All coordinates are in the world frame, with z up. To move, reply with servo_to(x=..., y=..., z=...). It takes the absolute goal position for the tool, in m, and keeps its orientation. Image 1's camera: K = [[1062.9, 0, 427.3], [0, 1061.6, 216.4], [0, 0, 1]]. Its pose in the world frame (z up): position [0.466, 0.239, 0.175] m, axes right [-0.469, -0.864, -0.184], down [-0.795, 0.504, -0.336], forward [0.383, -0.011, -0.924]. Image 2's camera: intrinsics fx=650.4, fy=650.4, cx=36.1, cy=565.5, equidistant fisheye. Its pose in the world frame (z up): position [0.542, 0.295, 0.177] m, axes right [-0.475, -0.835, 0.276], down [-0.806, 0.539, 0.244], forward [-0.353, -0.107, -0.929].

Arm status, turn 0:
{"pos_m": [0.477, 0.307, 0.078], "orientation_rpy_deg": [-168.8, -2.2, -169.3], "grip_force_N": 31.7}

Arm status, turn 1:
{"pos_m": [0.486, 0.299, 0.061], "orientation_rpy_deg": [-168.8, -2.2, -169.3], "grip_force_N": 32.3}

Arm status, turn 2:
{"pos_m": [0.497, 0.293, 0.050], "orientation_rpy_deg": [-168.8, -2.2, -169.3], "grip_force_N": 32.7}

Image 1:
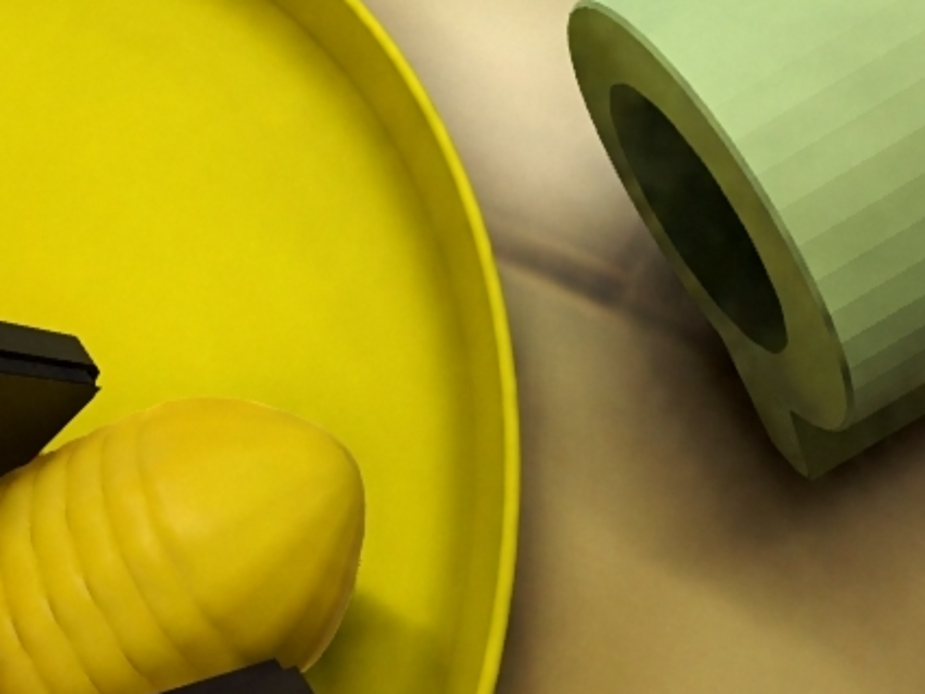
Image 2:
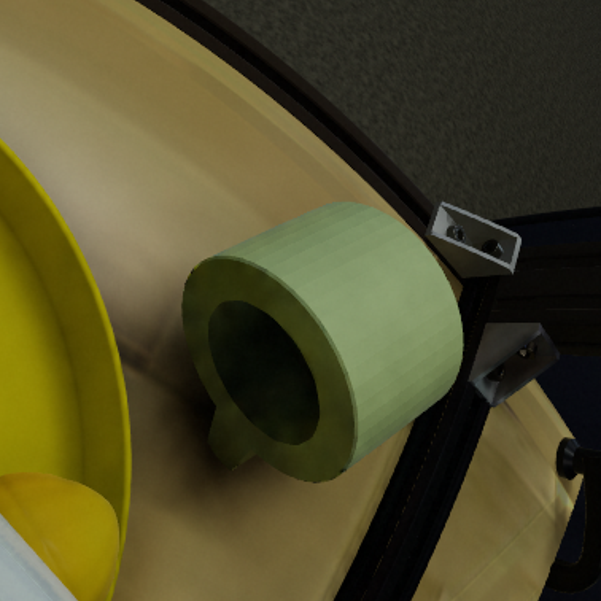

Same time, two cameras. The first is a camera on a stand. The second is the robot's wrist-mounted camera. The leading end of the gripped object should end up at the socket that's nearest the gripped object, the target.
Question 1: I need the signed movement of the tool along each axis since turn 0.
[0.020, -0.014, -0.028]
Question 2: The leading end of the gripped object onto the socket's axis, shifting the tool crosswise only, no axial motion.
servo_to(x=0.503, y=0.293, z=0.044)
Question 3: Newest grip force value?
32.7 N
